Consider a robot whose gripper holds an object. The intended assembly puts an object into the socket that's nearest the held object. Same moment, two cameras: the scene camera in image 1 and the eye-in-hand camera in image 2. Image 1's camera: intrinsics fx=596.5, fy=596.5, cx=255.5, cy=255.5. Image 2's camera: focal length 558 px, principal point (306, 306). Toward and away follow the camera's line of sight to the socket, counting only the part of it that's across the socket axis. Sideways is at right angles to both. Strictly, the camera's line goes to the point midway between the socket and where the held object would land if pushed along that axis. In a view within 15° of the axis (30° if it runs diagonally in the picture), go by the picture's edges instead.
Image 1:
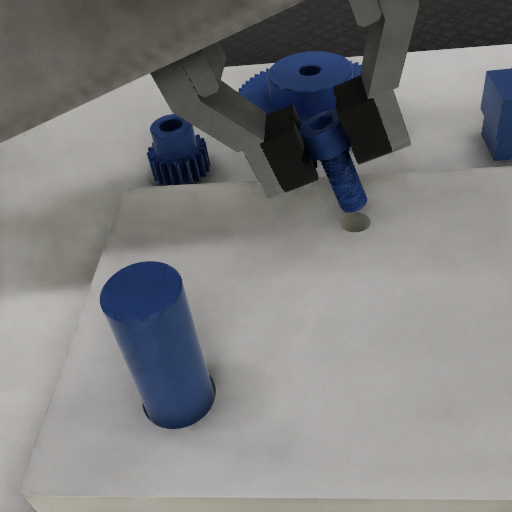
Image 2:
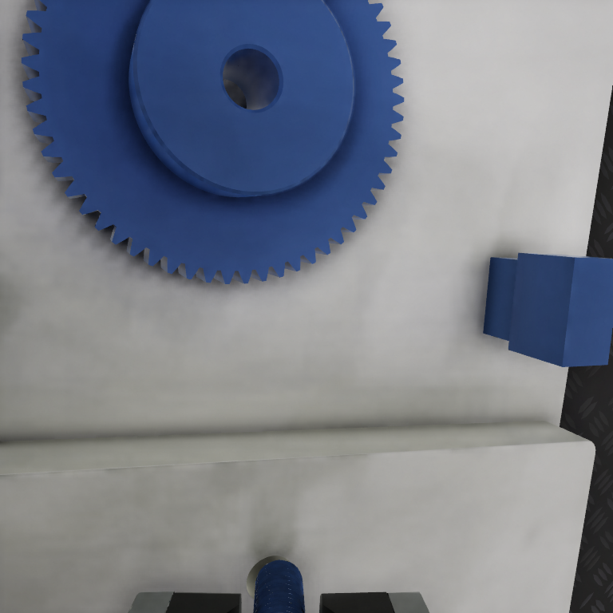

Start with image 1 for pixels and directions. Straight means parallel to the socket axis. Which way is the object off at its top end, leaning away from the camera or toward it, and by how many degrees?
Away from the camera, 5°
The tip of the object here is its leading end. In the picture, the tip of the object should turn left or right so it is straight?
left
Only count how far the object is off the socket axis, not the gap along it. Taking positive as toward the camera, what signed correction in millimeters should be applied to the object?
+2.6 mm
